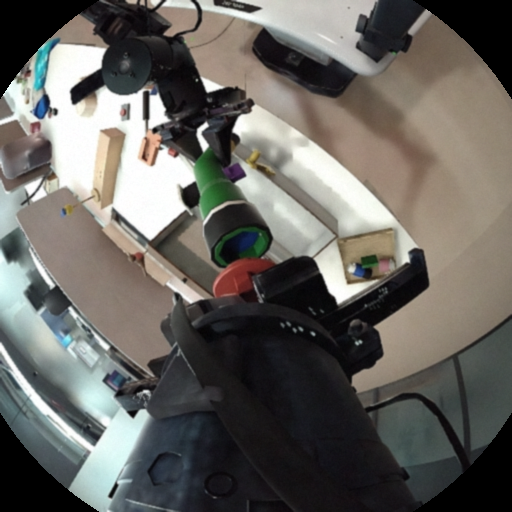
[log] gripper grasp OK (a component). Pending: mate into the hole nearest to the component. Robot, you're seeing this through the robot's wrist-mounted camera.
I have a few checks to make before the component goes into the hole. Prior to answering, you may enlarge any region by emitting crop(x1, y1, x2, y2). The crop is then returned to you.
crop(170, 200, 290, 320)
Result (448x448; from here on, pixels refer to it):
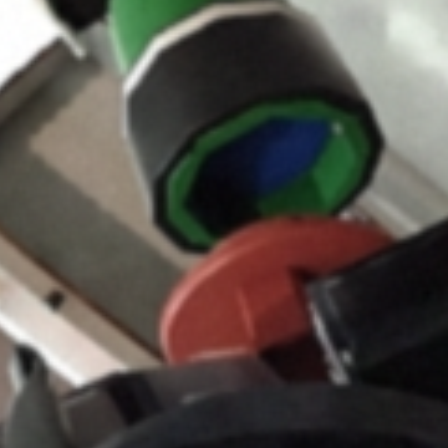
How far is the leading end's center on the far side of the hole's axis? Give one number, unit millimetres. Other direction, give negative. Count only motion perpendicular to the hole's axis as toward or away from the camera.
0.1
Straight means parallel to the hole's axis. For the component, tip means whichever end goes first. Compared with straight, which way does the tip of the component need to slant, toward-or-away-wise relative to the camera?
Toward the camera
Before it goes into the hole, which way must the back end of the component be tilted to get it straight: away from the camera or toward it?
The back end must be tilted 7.8° away from the camera.
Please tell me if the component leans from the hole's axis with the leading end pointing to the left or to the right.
Right
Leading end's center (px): (278,275)
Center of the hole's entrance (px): (271,182)
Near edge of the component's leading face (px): (252,219)
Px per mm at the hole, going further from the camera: 2.5
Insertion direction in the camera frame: [-0.37, -0.75, 0.56]
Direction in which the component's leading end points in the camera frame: [-0.30, -0.68, 0.67]
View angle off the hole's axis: 52.9°
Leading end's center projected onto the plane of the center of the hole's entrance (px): (244,194)
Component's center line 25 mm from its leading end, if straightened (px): (318,368)
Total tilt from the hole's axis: 8.2°
